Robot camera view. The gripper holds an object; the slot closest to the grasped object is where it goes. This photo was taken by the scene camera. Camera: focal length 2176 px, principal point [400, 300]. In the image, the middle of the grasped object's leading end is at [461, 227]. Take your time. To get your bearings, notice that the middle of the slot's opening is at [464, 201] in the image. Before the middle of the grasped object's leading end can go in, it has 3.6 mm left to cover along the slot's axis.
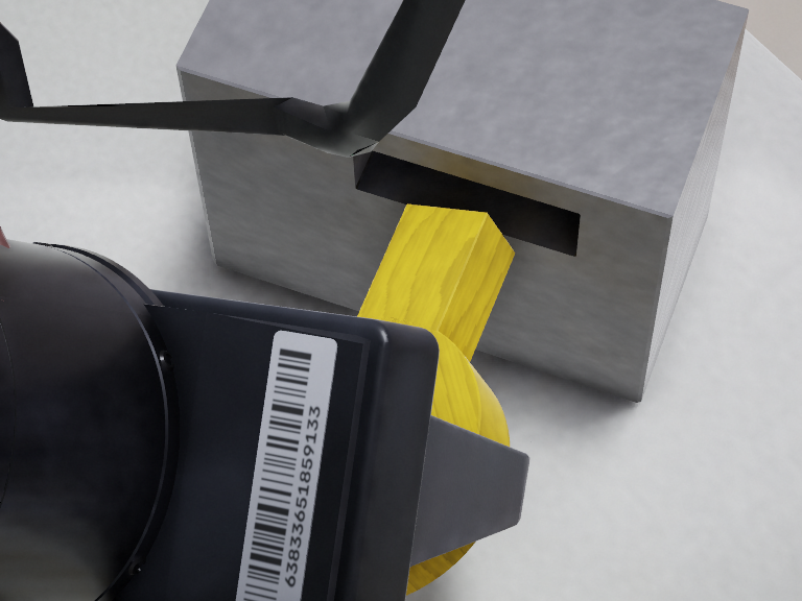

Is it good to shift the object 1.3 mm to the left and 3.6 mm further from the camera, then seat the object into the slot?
No. That move goes the wrong way. Tilt the object's tail end 4.0° nearer to the camera, pivoting on its leading end. Twist it 23.7° clockwise, as seen from its tail end. Shift the object 1.3 mm to the left and 3.6 mm nearer to the camera. Then slide it straight in.
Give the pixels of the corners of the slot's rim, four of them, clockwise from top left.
[352, 144], [580, 214], [576, 257], [355, 188]
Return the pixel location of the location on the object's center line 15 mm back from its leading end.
[432, 295]
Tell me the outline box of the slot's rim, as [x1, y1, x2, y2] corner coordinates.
[352, 144, 580, 257]
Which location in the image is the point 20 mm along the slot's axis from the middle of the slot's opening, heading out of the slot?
[428, 288]
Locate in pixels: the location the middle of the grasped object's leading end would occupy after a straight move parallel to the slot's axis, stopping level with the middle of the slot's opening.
[467, 212]
